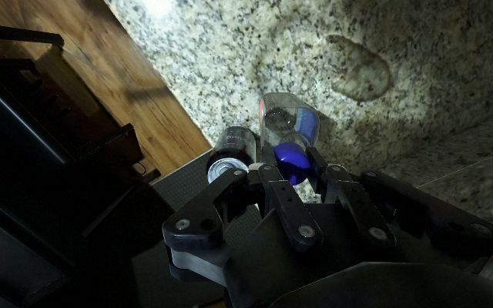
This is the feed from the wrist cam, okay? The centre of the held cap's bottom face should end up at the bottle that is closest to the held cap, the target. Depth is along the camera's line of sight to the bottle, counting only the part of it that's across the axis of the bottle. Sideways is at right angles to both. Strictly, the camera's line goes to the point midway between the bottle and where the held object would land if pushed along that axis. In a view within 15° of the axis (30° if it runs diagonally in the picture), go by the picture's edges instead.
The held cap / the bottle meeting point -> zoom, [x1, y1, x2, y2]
[240, 100, 340, 200]
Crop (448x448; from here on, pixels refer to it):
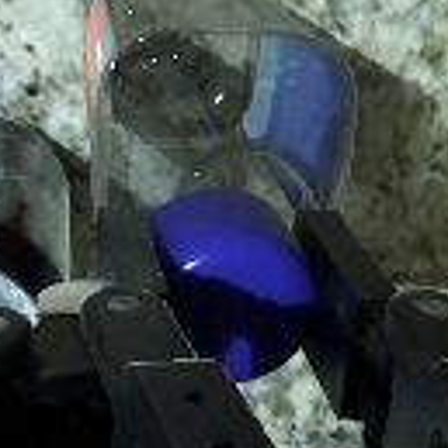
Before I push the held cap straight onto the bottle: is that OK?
Not yet. Swing the held cap's rear end 5.4° nearer to the camera, pivoting on its leading end. Move the held cap 10.6 mm to the right and 5.1 mm further from the camera. Then slide it straight on.
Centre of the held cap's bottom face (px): (209, 262)
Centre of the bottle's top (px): (259, 235)
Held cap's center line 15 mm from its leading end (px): (226, 306)
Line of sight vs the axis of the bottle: 26.3°
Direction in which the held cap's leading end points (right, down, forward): [-0.02, -0.48, 0.88]
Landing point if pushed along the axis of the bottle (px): (199, 234)
